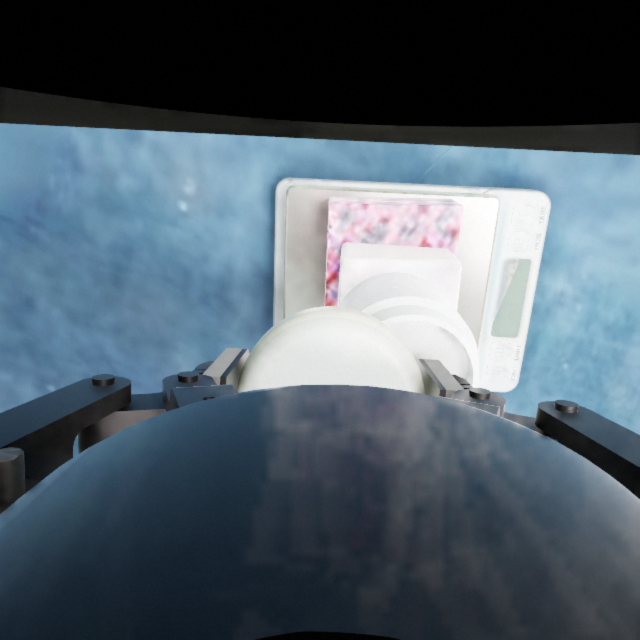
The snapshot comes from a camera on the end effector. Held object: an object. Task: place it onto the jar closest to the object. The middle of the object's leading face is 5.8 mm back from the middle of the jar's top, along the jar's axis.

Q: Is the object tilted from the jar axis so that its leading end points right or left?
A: Left
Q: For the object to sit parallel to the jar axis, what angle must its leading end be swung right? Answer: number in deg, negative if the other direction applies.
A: 2
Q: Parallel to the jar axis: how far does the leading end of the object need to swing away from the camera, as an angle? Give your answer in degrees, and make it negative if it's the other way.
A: -9
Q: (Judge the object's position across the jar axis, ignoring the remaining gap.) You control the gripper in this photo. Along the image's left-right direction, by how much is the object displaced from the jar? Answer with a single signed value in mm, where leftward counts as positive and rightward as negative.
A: +24.9 mm
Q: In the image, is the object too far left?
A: Yes
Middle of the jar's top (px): [409, 380]
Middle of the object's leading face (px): [330, 394]
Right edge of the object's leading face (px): [419, 380]
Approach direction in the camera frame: [0.02, -0.32, 0.95]
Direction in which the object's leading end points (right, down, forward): [0.02, -0.16, 0.99]
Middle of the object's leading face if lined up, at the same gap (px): [411, 388]
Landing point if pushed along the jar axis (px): [330, 386]
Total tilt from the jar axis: 10 degrees
